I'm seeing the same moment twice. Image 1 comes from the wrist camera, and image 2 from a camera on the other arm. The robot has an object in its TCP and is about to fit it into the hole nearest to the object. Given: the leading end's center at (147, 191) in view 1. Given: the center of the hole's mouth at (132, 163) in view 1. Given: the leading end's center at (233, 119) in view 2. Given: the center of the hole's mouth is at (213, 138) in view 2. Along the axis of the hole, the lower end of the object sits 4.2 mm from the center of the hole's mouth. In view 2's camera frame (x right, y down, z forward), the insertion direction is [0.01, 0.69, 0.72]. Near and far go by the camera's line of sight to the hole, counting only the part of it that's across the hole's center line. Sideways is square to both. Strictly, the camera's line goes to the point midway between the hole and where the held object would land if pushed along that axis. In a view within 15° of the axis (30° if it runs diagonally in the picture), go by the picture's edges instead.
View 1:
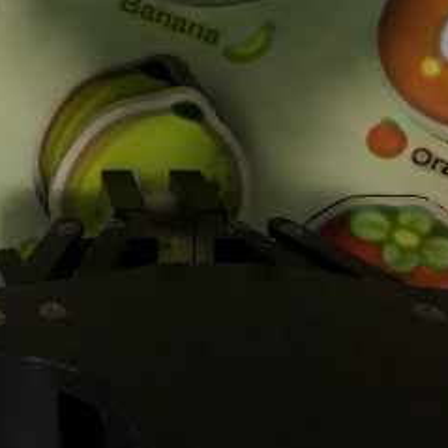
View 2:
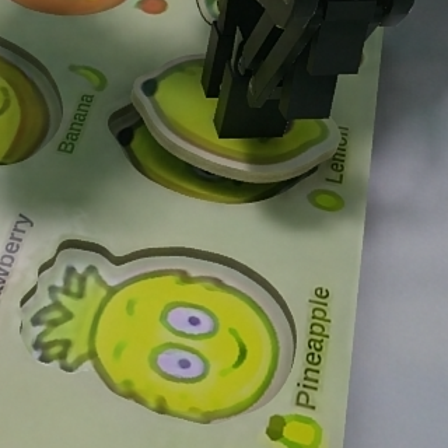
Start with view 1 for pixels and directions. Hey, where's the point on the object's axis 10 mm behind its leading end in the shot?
(156, 212)
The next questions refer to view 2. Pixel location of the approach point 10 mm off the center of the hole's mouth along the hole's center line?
(219, 111)
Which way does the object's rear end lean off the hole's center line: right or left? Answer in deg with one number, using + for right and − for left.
5
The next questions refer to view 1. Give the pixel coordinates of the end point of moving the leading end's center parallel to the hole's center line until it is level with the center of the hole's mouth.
(143, 184)
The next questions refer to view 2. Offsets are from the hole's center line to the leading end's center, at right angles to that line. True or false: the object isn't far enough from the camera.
False
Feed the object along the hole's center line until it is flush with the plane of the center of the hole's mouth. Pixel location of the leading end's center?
(230, 131)
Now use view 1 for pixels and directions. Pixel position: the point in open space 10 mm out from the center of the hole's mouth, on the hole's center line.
(141, 180)
